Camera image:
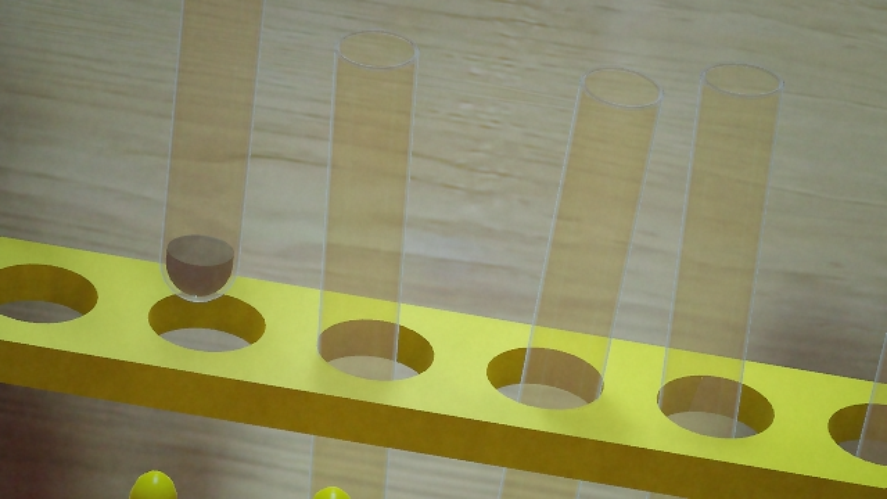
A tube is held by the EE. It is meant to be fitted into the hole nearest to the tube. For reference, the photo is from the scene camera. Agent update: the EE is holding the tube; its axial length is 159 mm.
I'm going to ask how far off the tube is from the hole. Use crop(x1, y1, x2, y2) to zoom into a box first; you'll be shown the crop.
crop(0, 70, 350, 420)
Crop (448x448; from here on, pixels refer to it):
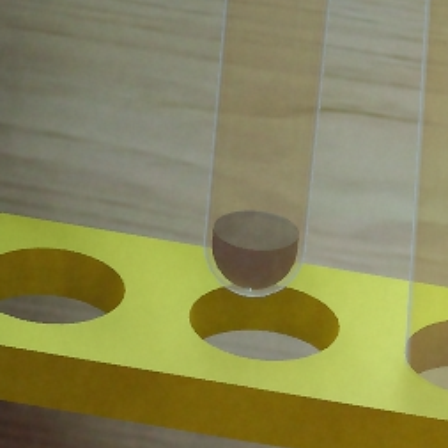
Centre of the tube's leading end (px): [250, 290]
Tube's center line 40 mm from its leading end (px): [273, 44]
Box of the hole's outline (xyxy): [189, 283, 338, 361]
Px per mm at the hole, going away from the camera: 3.4
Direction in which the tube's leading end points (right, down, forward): [-0.11, 0.89, 0.45]
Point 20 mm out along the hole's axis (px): [276, 203]
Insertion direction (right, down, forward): [-0.12, 0.87, 0.48]
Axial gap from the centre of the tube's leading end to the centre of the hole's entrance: 3.8 mm
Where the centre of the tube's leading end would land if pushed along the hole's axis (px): [248, 312]
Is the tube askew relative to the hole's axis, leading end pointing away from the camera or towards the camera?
Towards
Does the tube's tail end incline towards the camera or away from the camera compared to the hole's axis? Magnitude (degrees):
Away, 2°
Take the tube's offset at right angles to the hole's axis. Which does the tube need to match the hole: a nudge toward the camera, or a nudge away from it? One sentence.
It needs a nudge toward the camera.
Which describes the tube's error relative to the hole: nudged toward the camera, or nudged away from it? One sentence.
It's nudged away from the camera.
